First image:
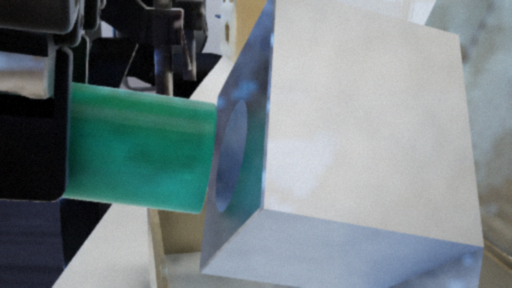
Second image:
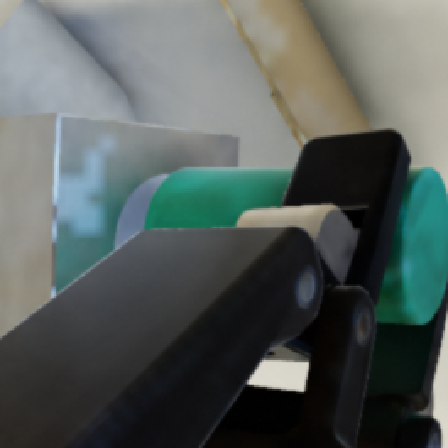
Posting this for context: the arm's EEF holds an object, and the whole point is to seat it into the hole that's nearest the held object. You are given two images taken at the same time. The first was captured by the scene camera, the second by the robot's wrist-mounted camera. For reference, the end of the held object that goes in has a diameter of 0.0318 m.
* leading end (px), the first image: (207, 158)
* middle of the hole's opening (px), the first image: (230, 155)
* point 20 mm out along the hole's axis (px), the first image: (162, 142)
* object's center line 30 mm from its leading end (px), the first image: (100, 143)
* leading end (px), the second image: (184, 234)
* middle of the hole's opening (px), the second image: (164, 242)
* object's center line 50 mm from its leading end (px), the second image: (386, 245)
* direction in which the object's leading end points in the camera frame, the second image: [-0.86, 0.03, 0.50]
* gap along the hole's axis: 6.5 mm
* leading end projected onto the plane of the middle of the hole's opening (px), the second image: (164, 232)
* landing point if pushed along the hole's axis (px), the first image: (229, 162)
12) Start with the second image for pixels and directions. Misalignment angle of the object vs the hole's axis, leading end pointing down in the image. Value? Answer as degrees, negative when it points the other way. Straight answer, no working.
1
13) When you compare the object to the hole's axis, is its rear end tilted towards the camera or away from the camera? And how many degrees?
away, 6 deg
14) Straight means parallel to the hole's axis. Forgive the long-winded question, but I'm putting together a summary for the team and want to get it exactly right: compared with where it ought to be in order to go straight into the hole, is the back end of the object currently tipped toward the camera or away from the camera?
Away
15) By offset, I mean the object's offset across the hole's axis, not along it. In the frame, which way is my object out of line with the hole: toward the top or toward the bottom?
top
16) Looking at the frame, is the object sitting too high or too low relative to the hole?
Too high
